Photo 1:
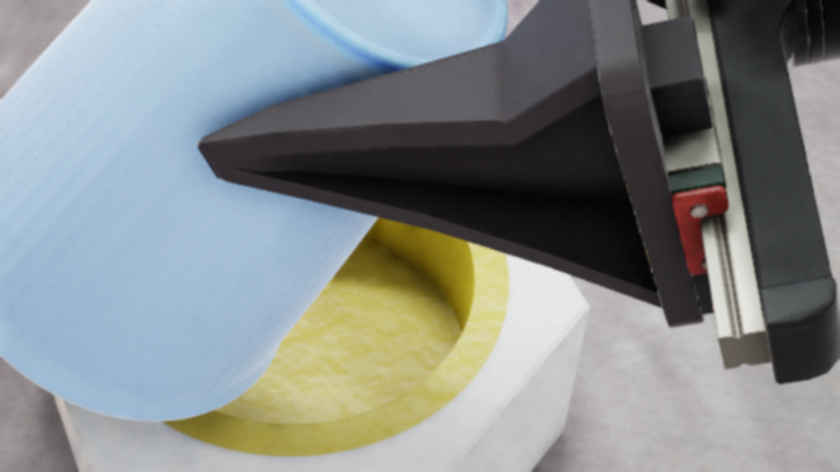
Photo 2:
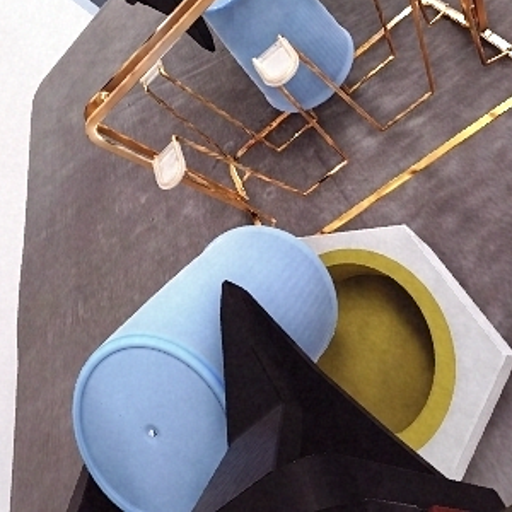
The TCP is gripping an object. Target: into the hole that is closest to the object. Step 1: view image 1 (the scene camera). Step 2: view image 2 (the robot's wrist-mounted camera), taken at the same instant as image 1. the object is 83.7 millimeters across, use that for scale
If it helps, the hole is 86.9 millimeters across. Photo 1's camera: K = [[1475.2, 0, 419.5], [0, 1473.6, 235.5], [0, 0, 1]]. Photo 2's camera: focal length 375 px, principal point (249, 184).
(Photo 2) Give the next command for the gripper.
Tilt the object's tail end 24° up in the image and 21° away from the camera, pivoting on its leading end. Shift the object 15 mm down in the image and 38 mm toward the camera. Then push it straight in.
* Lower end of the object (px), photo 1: (120, 249)
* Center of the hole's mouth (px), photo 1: (297, 273)
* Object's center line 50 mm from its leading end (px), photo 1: (226, 124)
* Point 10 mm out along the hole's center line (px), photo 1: (296, 247)
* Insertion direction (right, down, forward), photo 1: [-0.04, 0.64, 0.77]
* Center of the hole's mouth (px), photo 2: (345, 345)
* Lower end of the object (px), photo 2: (260, 300)
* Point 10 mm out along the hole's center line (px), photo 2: (337, 344)
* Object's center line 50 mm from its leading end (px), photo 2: (226, 341)
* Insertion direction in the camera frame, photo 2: [0.60, 0.35, 0.72]
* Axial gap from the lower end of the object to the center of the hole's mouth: 29 mm
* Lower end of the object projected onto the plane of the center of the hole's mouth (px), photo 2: (287, 306)
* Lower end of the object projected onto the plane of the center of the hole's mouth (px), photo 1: (135, 328)

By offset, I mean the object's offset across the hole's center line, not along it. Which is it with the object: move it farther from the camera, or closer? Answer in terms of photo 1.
Move it farther from the camera, 11 mm.

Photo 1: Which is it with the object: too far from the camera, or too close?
Too close to the camera, 11 mm.

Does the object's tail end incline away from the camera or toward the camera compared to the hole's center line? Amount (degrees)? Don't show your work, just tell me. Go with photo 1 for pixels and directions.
Toward, 8°
